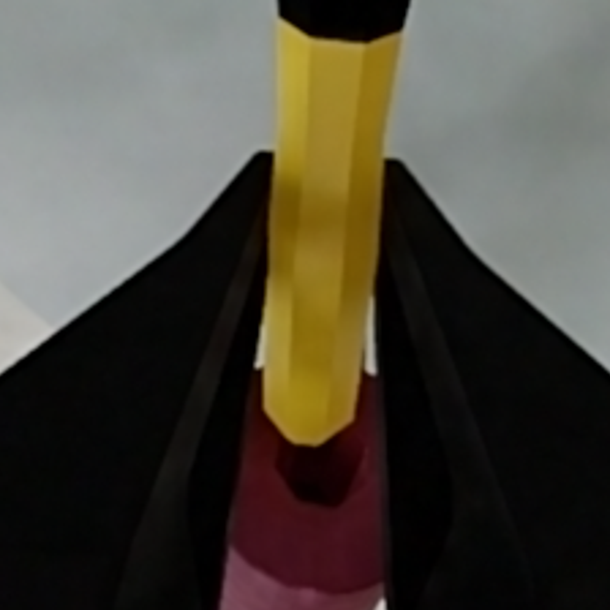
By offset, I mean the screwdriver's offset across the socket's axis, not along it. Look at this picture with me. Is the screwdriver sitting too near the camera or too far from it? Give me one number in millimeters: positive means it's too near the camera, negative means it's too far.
-6 mm
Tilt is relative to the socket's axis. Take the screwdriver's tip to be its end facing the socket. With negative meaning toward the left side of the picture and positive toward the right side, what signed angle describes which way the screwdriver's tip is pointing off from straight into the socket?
+8°
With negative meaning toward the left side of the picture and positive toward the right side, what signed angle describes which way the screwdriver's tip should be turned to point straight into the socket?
-8°
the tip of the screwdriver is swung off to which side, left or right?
right
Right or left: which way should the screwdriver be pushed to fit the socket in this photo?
It should be pushed to the right.
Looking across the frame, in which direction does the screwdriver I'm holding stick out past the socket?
To the left.
